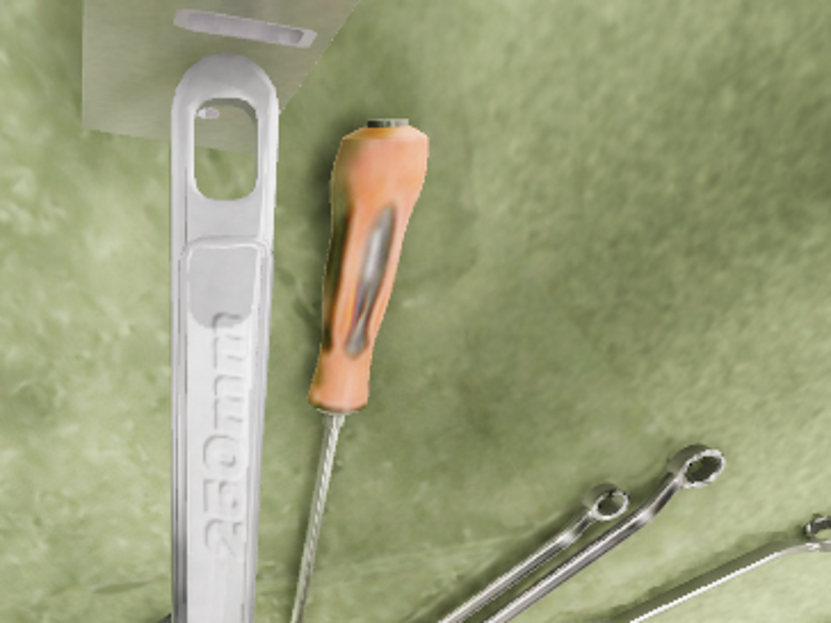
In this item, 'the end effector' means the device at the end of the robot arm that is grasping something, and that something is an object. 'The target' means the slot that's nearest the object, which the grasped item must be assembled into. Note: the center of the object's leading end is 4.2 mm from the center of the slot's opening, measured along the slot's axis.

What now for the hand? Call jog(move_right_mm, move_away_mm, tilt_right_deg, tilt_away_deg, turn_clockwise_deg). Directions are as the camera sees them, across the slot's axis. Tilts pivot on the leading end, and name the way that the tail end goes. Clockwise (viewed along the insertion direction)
jog(3.4, -3.0, -7, 3, 0)
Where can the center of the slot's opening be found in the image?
(244, 28)
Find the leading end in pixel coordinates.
(224, 57)
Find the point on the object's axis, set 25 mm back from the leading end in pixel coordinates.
(221, 176)
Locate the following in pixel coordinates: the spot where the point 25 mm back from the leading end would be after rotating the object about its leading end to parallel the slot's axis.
(207, 178)
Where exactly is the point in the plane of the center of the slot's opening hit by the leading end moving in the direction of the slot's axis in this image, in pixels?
(228, 35)
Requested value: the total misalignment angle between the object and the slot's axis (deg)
8°
